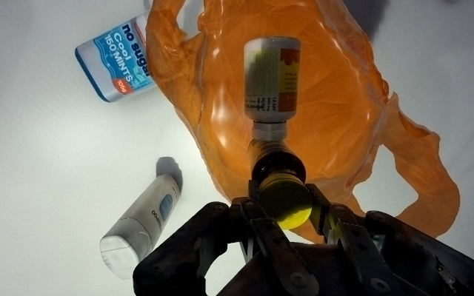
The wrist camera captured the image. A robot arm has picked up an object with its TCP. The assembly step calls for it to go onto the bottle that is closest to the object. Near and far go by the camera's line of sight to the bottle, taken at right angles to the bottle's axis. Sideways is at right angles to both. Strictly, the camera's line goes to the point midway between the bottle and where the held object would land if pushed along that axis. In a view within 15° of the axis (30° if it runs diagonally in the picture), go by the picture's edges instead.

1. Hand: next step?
Swing the object's back end 3 deg farther from the camera, pivoting on its leading end. Move the object 4 mm right. Then guide it straight on.

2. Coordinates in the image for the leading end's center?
[281, 196]

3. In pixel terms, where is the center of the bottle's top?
[284, 190]

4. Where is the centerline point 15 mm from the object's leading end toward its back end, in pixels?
[285, 207]

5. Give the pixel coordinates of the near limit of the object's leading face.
[272, 175]

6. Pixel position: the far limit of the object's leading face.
[289, 217]

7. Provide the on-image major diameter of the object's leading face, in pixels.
51 px

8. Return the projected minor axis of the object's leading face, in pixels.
45 px

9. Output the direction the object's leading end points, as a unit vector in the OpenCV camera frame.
[0.03, -0.25, 0.97]

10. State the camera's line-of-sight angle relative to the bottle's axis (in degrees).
32 deg

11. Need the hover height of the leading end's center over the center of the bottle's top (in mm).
4 mm

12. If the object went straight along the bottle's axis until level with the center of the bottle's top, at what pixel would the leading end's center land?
[280, 194]
